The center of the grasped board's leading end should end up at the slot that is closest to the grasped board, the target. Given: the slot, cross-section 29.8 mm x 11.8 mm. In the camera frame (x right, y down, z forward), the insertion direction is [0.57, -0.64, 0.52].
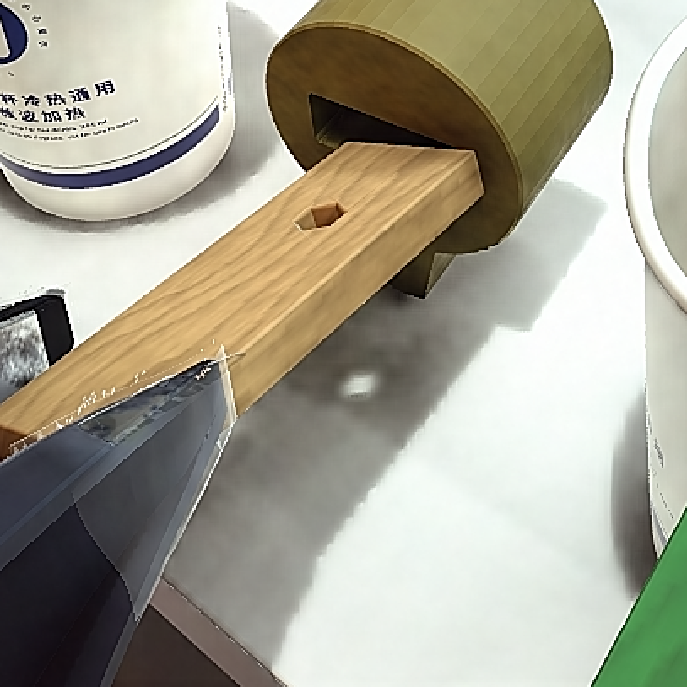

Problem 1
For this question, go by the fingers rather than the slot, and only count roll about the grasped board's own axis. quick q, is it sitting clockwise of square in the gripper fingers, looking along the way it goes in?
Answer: no

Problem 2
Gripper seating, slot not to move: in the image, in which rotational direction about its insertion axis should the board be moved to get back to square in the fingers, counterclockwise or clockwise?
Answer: Clockwise

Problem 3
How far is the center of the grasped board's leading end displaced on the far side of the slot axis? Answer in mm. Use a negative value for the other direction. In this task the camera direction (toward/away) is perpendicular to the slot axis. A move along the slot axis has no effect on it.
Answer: -3

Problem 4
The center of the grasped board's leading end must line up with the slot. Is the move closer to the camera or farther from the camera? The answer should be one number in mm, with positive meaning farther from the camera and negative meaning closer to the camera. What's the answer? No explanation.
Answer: 3

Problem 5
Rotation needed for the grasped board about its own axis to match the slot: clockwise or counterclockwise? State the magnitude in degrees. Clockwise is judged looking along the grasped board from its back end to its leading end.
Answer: 20.3° clockwise

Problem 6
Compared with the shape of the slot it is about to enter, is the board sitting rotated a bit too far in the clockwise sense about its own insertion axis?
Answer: No

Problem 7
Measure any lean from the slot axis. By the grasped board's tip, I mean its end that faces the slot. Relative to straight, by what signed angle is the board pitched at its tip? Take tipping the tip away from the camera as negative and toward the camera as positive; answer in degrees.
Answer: -9.8°

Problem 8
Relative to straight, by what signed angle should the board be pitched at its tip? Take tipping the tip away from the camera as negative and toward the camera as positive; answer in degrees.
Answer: +9.8°

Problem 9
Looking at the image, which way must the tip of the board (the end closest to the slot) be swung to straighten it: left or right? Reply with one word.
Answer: left

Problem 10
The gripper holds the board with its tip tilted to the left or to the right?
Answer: The tip is tilted to the right.
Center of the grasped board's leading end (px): [414, 166]
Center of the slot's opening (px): [386, 145]
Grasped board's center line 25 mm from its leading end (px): [322, 242]
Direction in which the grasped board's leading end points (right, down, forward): [0.63, -0.45, 0.63]
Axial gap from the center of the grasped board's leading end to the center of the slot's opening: 1 mm
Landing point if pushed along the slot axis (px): [419, 160]
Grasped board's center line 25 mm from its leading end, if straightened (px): [330, 271]
